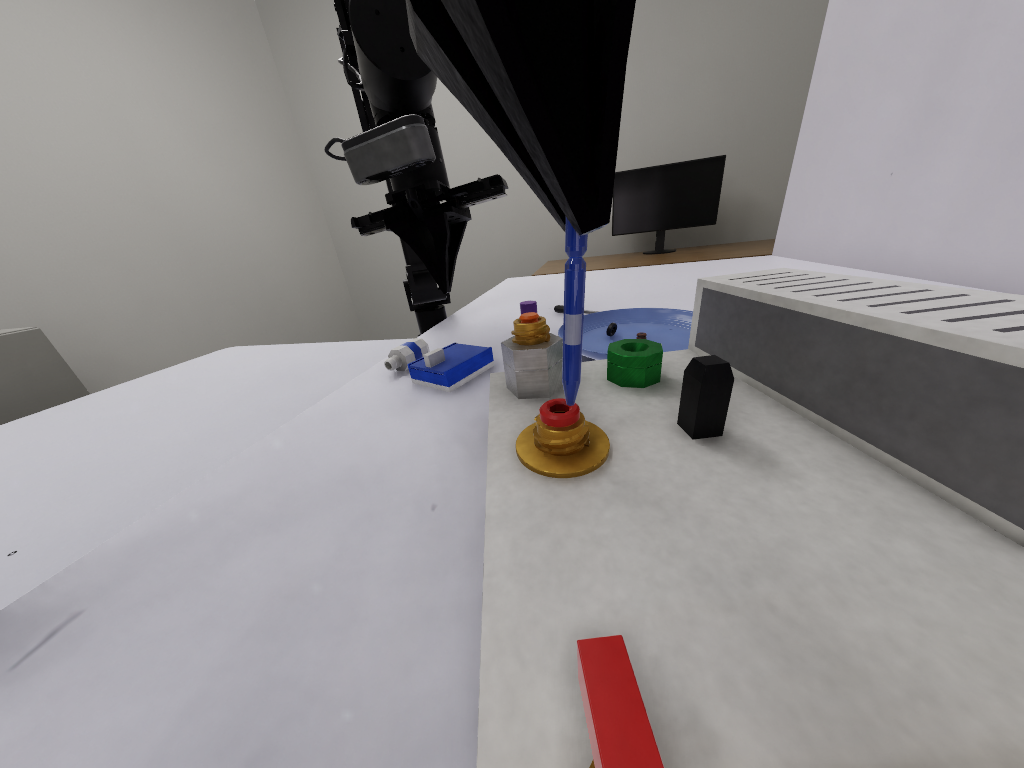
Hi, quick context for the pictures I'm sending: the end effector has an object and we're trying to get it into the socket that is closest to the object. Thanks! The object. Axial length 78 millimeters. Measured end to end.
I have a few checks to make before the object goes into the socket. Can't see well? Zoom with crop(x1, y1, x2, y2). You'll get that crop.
crop(530, 340, 630, 440)
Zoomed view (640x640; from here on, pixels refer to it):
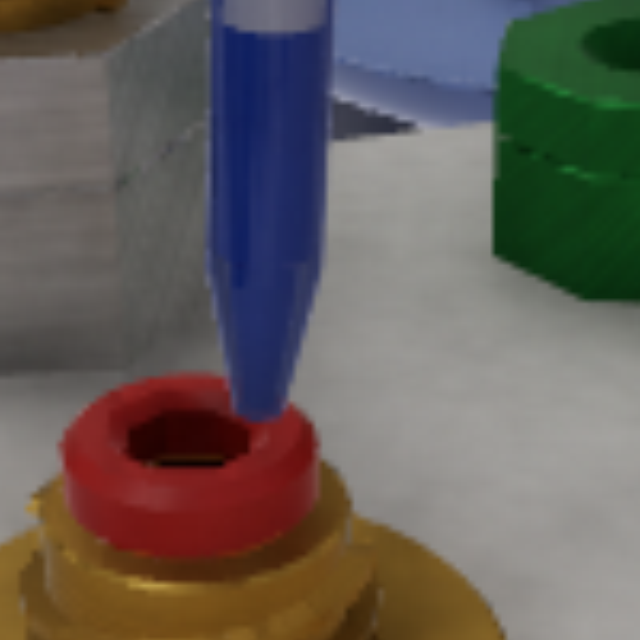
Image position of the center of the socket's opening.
[186, 427]
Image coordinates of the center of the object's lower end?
[258, 411]
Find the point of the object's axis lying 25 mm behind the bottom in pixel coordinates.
[271, 62]
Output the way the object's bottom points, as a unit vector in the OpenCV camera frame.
[0.04, 0.91, 0.41]
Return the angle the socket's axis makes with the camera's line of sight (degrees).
60°
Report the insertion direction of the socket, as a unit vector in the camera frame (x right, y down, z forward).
[0.11, 0.90, 0.43]
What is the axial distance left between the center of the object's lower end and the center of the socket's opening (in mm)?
2.2 mm
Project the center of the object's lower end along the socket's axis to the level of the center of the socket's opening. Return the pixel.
[259, 439]
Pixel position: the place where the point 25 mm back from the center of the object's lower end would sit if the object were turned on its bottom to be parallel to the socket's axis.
[246, 67]
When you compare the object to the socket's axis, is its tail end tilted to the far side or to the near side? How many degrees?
far side, 2°
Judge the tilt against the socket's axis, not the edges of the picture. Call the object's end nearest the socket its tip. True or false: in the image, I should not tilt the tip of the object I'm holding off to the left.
True
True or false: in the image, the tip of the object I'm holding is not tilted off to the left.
False
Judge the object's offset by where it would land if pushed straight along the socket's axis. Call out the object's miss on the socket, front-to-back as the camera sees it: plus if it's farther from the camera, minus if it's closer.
-2.0 mm
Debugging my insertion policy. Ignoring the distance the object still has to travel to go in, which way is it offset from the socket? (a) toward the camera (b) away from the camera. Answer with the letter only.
a
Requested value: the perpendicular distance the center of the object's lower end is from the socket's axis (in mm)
5.4 mm
